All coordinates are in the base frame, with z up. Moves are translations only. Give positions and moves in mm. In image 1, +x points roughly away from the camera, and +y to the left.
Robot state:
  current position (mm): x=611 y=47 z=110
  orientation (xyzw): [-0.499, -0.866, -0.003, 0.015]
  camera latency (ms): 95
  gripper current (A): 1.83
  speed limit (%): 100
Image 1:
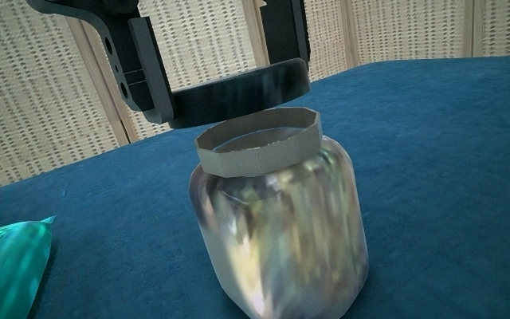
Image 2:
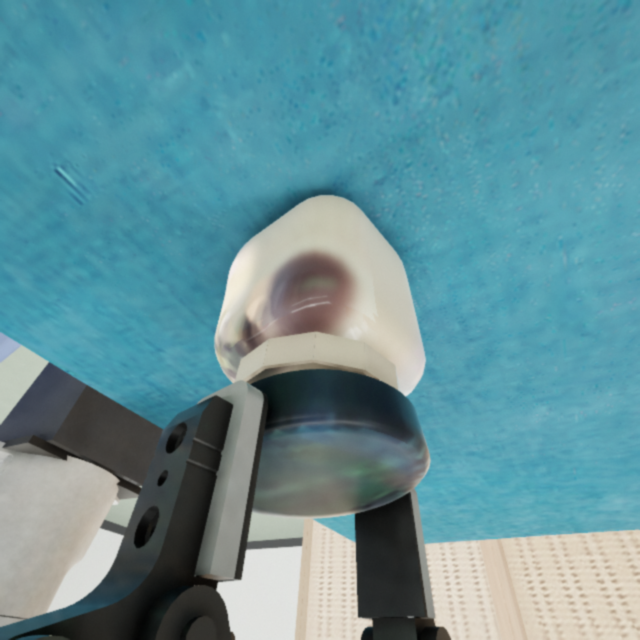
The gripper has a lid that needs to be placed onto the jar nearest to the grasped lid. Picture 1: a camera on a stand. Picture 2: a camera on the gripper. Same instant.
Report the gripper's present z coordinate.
110 mm

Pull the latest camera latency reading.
95 ms
